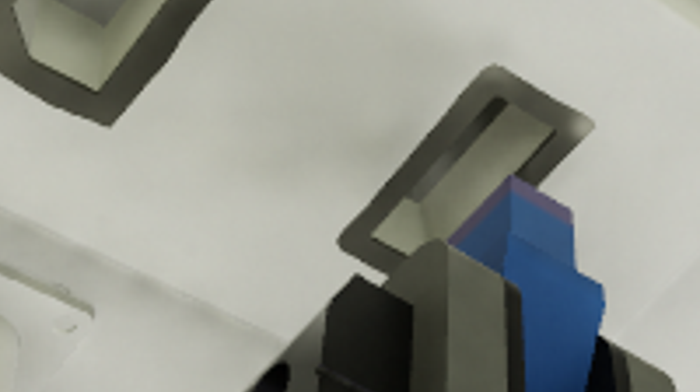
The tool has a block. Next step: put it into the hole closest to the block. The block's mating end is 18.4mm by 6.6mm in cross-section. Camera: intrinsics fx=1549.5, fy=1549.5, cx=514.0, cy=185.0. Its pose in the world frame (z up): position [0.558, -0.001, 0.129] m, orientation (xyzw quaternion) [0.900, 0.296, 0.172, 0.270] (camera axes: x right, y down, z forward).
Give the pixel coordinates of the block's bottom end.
(475, 259)

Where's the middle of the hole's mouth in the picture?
(461, 185)

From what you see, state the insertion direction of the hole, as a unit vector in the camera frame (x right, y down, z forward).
[-0.15, -0.59, 0.79]

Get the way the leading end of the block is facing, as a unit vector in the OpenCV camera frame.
[-0.01, -0.62, 0.78]

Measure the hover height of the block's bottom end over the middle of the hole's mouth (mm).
13.2

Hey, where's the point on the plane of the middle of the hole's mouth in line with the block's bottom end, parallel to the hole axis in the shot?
(457, 168)

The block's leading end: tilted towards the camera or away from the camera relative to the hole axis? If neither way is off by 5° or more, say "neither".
neither

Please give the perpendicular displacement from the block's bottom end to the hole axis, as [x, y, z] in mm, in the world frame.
[1.5, -1.3, 0.0]

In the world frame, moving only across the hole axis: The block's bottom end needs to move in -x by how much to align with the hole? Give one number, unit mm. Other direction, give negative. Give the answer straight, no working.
-1.5

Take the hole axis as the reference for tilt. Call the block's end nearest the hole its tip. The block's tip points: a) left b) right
b

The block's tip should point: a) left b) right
a

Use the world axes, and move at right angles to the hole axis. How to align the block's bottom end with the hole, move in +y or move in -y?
-y

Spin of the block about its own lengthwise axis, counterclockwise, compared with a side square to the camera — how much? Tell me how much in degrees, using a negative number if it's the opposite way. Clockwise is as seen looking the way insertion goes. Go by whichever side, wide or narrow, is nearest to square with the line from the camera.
-36

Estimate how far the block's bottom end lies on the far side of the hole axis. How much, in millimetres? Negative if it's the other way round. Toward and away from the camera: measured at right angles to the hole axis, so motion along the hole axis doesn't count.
-2.0

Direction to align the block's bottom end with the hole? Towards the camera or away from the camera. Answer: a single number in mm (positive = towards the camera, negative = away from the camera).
-2.0

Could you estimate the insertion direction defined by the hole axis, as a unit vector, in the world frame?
[0.00, 0.00, -1.00]

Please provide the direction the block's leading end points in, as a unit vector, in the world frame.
[0.08, 0.12, -0.99]

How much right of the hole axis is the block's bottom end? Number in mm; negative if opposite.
-0.1
